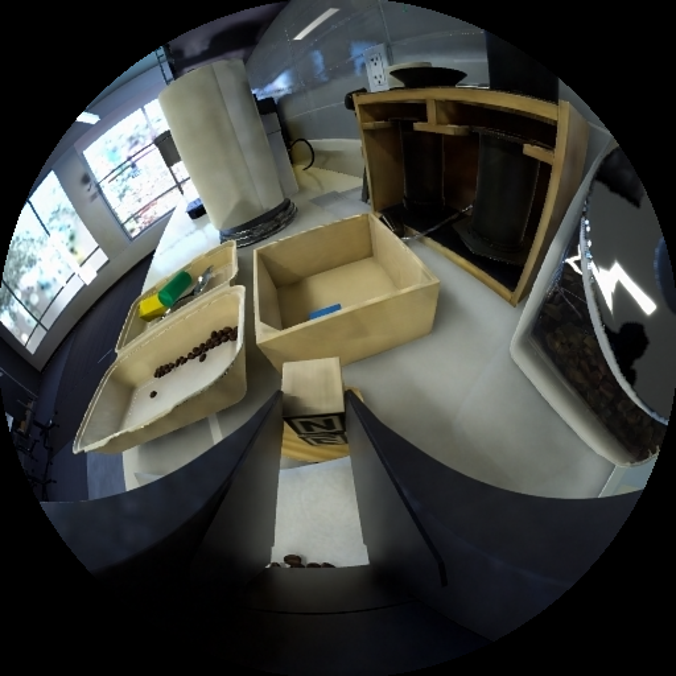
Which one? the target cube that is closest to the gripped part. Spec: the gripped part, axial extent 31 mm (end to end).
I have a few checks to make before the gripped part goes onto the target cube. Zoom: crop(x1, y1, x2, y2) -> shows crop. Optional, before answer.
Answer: crop(260, 330, 400, 470)
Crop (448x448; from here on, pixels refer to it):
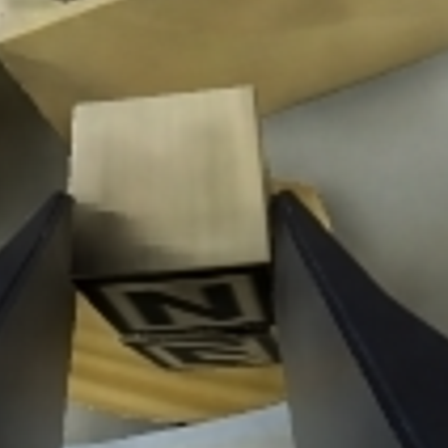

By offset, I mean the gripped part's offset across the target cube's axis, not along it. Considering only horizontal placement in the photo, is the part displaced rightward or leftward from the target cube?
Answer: It's displaced rightward.

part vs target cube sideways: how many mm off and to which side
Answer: 2.9 mm, right

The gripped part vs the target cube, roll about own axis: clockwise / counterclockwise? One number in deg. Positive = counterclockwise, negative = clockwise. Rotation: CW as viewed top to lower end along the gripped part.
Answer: 3

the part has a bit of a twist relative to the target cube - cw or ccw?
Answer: ccw

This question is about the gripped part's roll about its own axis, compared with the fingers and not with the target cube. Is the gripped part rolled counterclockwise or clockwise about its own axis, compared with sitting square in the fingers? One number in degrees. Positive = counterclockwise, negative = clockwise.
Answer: 1

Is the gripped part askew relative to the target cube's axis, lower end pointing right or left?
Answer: left

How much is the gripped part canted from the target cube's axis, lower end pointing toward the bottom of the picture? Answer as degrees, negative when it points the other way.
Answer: 4

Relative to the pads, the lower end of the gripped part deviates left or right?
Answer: right

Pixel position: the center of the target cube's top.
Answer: (190, 263)

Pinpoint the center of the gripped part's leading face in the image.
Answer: (198, 255)

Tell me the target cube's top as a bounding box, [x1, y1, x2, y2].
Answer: [114, 185, 271, 341]

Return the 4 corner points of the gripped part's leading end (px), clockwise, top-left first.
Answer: (120, 191), (271, 175), (286, 325), (120, 338)

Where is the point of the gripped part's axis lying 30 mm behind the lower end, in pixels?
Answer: (167, 179)

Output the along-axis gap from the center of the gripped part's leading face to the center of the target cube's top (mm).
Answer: 5.2 mm

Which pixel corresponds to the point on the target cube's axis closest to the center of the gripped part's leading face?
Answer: (183, 255)

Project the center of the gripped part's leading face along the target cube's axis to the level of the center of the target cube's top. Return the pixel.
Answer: (205, 264)
